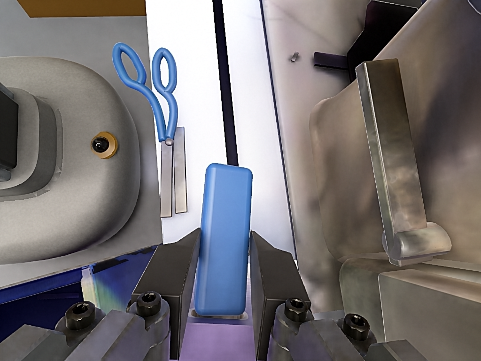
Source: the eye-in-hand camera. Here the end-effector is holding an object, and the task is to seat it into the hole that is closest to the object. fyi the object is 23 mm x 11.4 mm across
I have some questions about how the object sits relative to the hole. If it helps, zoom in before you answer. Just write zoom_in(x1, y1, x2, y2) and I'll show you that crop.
zoom_in(70, 91, 340, 361)
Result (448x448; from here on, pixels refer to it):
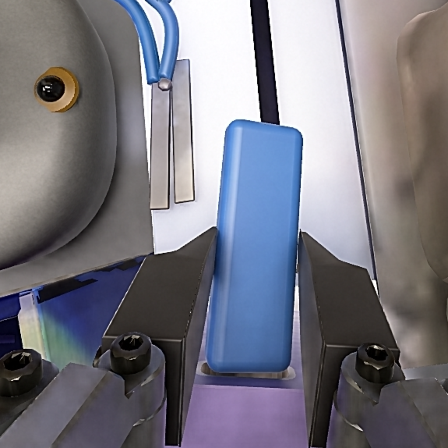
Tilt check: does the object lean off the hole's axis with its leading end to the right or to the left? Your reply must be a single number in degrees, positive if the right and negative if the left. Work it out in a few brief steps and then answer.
Leading end at (247, 370)
50 mm back along its center line: (261, 184)
If it were straight, that would be at (263, 184)
The difference has a component of 1.4 px to the left
At about 3.46 px/mm, that's 1.4 / 3.46 = 0.4 mm
Its rear end leans asin(0.4 / 50) = 0° that way
Answer: 0
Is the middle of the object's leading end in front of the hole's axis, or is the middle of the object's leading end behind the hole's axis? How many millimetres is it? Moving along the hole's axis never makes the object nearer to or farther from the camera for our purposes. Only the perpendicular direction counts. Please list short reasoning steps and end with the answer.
Leading end at (247, 370), hole at (245, 369)
Gap along the axis ≈ 0.3 mm
Pushed straight in, it lands at (247, 372)
Its miss has a component of 2.3 px toward the viewer
Scale that way ≈ 1.19 px/mm
Offset = 2.3 / 1.19 = 1.9 mm
Answer: in front, 1.9 mm
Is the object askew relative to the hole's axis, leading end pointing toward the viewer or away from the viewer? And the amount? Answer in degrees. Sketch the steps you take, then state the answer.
If it were straight, the object would be seen about 73° from end-on
It's seen about 75° from end-on
Its rear end leans 75 - 73 = 2° away from the viewer, so its leading end points toward the viewer
Answer: toward, 2°
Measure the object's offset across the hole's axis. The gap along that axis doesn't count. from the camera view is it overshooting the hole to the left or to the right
to the right
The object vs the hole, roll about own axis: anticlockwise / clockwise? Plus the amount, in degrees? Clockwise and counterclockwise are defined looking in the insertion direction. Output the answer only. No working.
anticlockwise, 12°
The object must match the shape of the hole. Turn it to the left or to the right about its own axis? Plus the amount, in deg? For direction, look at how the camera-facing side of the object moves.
left, 12°
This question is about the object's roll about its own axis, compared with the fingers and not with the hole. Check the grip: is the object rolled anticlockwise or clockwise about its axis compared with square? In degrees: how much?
anticlockwise, 13°
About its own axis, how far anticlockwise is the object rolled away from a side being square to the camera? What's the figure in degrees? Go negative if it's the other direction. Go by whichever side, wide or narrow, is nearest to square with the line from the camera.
14
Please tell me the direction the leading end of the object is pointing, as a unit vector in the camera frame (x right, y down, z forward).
[-0.07, 0.98, -0.20]
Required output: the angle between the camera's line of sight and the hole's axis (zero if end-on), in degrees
74°
